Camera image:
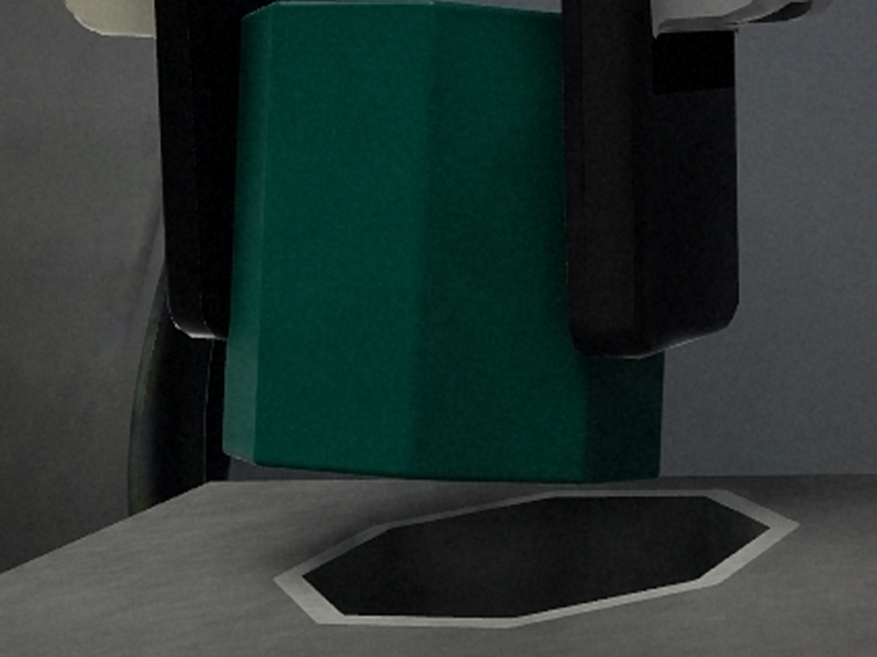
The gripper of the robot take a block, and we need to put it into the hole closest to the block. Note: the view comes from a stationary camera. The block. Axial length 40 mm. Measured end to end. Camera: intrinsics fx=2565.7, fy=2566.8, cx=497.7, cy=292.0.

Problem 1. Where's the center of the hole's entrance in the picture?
(534, 552)
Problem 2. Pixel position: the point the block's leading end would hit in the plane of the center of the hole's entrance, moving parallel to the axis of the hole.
(449, 543)
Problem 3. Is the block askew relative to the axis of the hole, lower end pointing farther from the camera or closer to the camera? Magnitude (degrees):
Closer, 8 degrees
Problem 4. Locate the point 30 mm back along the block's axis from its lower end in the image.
(456, 135)
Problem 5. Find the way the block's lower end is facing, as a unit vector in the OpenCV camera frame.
[-0.05, 1.00, -0.01]
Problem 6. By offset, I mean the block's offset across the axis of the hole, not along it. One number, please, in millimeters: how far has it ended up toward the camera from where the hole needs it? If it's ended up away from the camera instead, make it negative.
-7.3 mm
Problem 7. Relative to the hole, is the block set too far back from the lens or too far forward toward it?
Too far back from the lens, 7.3 mm.
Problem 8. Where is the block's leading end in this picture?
(439, 466)
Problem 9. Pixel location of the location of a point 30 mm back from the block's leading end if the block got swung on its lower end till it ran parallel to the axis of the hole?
(395, 137)
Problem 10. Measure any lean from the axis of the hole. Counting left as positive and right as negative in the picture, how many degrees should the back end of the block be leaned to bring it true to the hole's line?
10°
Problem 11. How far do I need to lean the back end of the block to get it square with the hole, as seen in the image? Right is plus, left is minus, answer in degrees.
-10°
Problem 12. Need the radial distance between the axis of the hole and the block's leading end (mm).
10.4 mm
